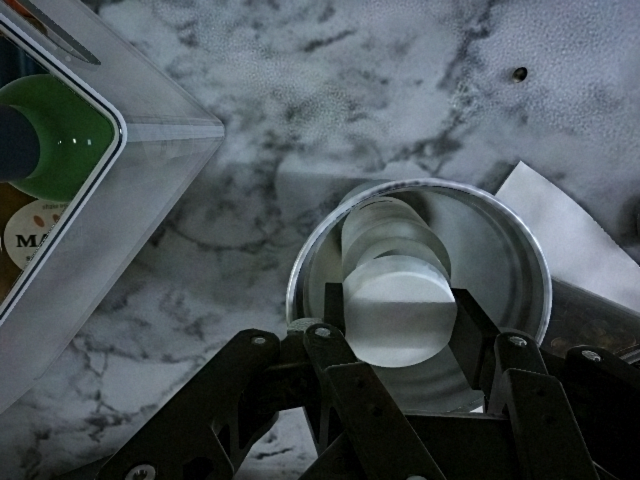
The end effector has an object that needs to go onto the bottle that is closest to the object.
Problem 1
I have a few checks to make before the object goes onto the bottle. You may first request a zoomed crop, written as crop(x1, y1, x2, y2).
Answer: crop(240, 170, 480, 410)
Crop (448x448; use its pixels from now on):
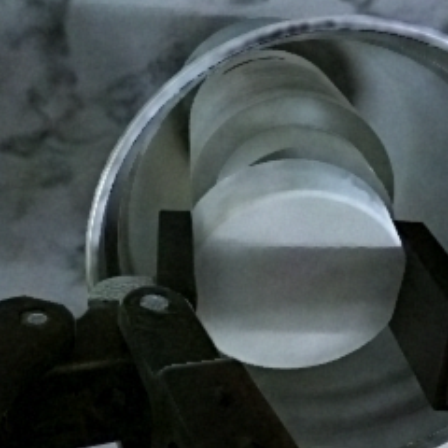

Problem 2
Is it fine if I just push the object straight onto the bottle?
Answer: No. Swing the object's rear end 12° to the near side, pivoting on its leading end. Move the object 5 mm right. Then push it straight on.

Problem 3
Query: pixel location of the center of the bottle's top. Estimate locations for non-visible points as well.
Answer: [304, 230]

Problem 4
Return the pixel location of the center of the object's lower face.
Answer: [285, 249]

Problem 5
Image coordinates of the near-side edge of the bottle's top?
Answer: [277, 149]

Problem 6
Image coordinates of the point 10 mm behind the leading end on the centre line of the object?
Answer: [292, 278]

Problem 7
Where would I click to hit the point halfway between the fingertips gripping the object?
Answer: [283, 252]

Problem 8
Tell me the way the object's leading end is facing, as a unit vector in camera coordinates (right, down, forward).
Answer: [0.01, -0.46, 0.89]

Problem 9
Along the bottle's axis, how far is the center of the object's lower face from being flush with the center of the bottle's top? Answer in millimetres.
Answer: 6 mm

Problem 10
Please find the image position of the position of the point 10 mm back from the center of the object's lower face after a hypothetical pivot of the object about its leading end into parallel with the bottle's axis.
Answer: [291, 270]

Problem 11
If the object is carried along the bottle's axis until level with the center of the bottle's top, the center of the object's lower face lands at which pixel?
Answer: [281, 238]
